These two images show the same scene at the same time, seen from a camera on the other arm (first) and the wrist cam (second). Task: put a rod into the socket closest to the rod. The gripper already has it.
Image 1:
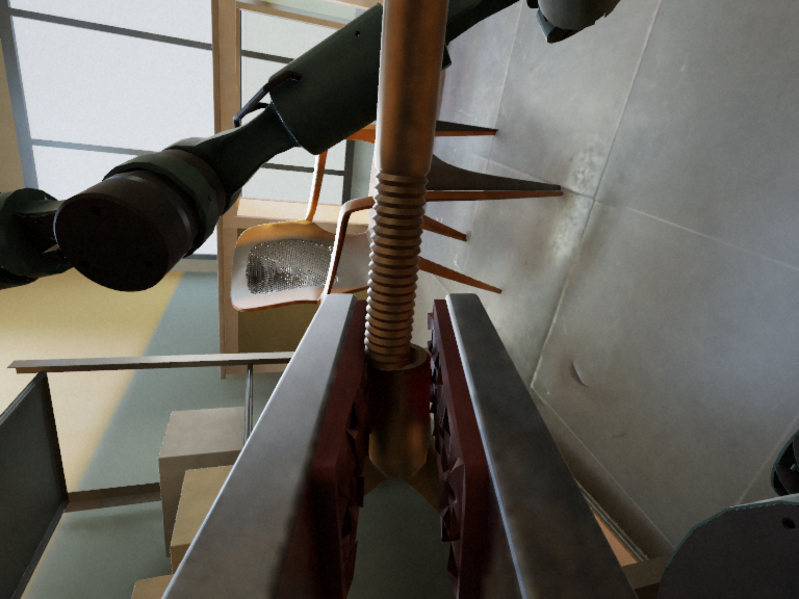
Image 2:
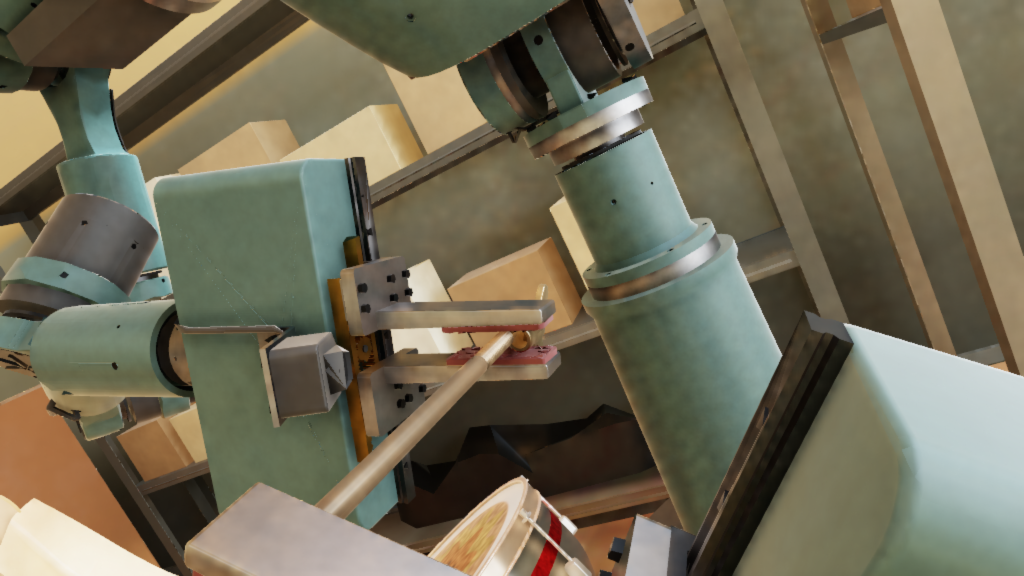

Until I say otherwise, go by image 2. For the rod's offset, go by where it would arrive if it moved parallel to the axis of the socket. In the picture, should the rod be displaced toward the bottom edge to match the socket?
Yes
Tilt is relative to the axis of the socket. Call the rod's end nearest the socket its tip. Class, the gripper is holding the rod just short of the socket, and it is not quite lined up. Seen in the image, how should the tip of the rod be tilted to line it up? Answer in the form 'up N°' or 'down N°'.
down 5°
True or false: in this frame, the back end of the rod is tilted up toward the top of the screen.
False
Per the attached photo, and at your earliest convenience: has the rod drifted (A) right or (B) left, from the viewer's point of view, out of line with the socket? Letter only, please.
B
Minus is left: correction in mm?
4.6 mm
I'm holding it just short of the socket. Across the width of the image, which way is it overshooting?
To the left.
